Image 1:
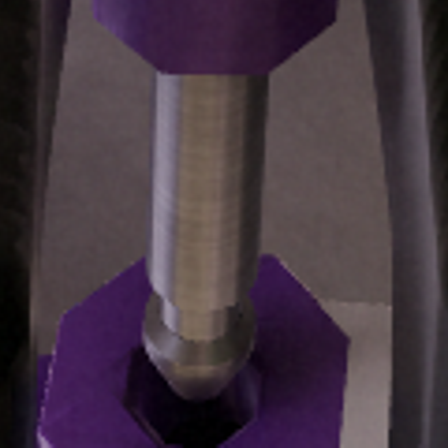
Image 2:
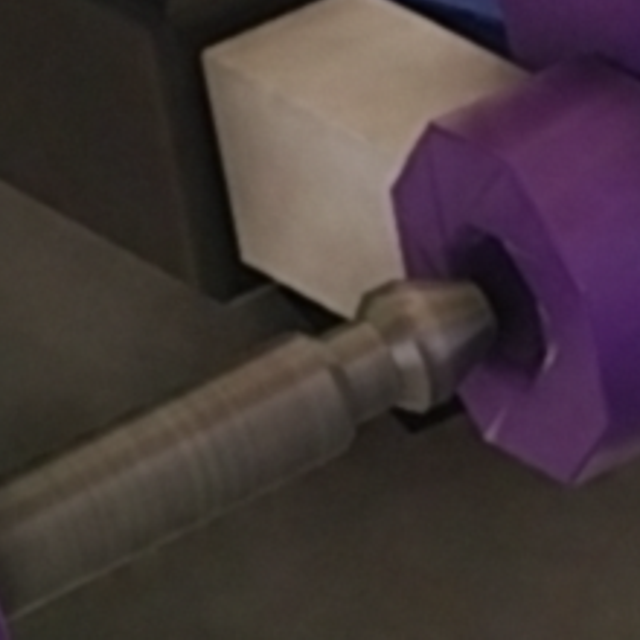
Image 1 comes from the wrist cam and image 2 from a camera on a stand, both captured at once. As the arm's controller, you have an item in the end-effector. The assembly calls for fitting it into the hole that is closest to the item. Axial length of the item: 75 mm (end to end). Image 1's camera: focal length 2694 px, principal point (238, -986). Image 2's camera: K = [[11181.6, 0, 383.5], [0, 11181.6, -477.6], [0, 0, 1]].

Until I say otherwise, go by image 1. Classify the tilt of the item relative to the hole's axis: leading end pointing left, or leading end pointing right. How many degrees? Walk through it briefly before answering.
Leading end at (197, 377)
30 mm back along its center line: (210, 73)
If it were straight, that would be at (168, 92)
The difference has a component of 43.6 px right
At about 14.87 px/mm, that's 43.6 / 14.87 = 2.9 mm
Its rear end leans asin(2.9 / 30) = 6° that way, so its leading end points left
Answer: left, 6 degrees
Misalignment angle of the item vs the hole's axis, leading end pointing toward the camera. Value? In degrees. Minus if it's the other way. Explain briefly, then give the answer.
If it were straight, the item would be seen about 35° from end-on
It's seen about 38° from end-on
Its rear end leans 38 - 35 = 3° away from the camera, so its leading end points toward the camera
Answer: 3
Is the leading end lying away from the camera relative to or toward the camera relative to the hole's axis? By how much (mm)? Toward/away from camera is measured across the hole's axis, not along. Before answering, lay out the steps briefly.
Image 1: leading end at (197, 377), hole at (197, 385)
Image 2: leading end at (481, 308), hole at (497, 303)
Let g be the gap along the axis, d the offset away from image 1's camera, and s the offset to the right in image 1
s ≈ 0.1 mm
In image 1 it looks 0.5 mm out along the axis: 0.57 g + 0.82 d = 0.5
In image 2 it looks 1.0 mm out along the axis: 0.9 g + 0.12 d + 0.41 s = 1.0
Solving: g = 1.1 mm, d = -0.1 mm
Answer: toward, 0.1 mm
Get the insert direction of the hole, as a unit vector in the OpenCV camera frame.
[0.06, 0.88, 0.47]
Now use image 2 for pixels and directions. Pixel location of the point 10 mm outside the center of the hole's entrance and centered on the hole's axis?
(362, 369)
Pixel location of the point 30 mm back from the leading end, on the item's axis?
(55, 521)
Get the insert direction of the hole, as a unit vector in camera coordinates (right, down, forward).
[0.82, -0.36, 0.45]
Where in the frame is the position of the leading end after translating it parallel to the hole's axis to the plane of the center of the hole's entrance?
(496, 301)
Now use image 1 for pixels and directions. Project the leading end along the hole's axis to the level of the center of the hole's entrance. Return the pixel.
(198, 387)
